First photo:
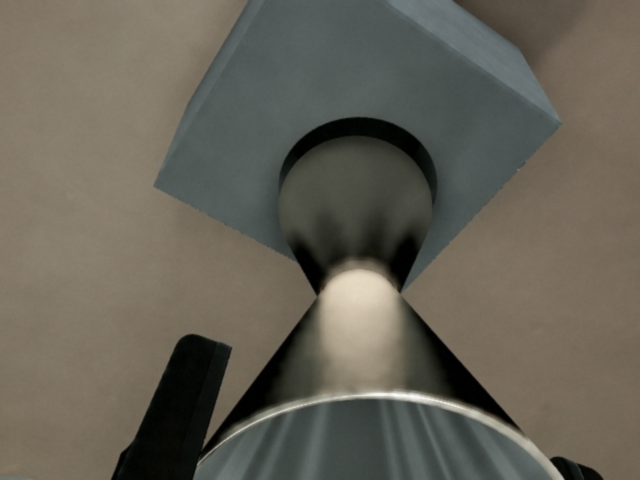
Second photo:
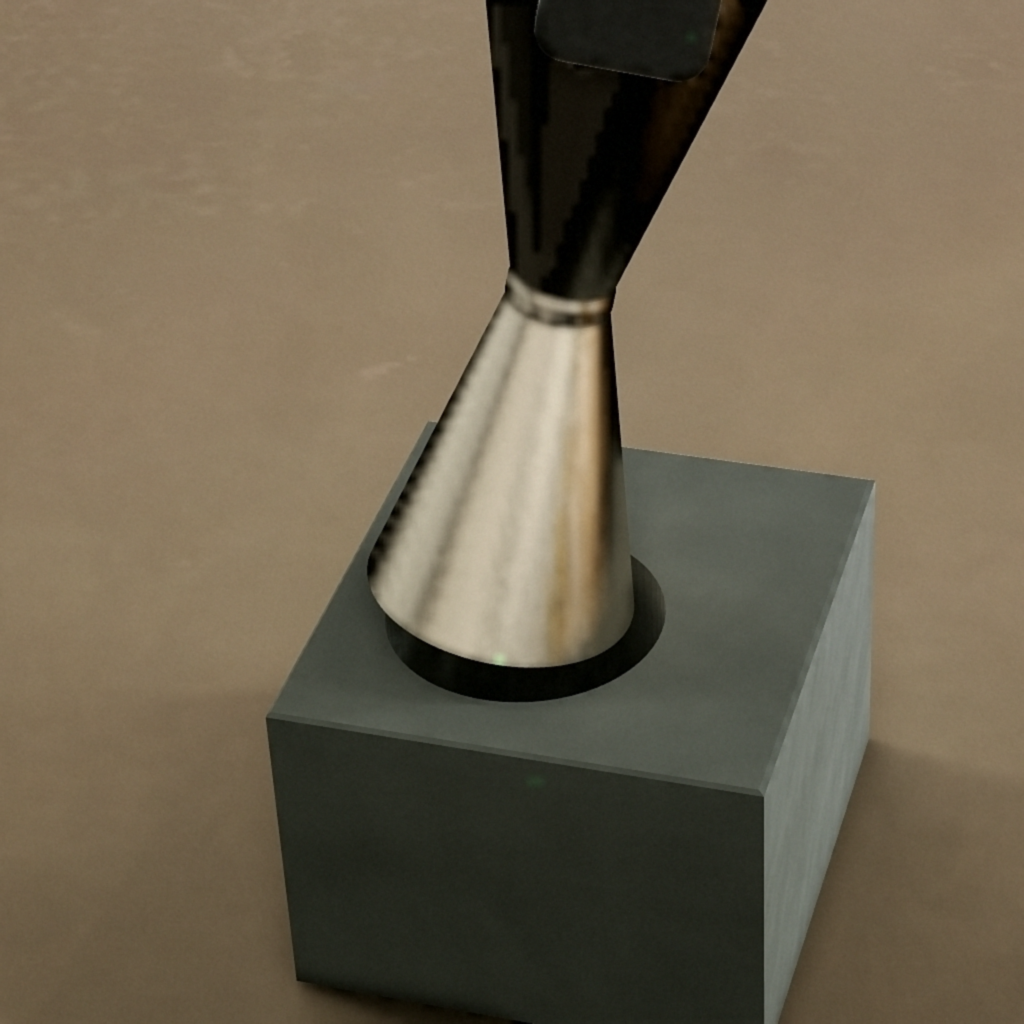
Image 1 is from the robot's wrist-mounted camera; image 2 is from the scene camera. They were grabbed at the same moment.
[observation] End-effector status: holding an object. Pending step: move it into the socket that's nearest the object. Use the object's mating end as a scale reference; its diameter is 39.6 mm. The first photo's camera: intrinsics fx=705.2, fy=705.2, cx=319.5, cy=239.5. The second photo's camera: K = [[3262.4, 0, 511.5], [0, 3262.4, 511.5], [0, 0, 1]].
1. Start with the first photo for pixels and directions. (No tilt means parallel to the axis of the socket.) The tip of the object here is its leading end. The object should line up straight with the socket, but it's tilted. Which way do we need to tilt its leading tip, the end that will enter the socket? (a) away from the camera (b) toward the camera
b

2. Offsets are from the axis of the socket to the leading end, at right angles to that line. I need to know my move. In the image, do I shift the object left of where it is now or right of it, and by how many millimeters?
Right of it, 1 mm

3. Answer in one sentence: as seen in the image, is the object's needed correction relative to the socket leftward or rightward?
Its needed correction is rightward.

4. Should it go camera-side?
Yes.
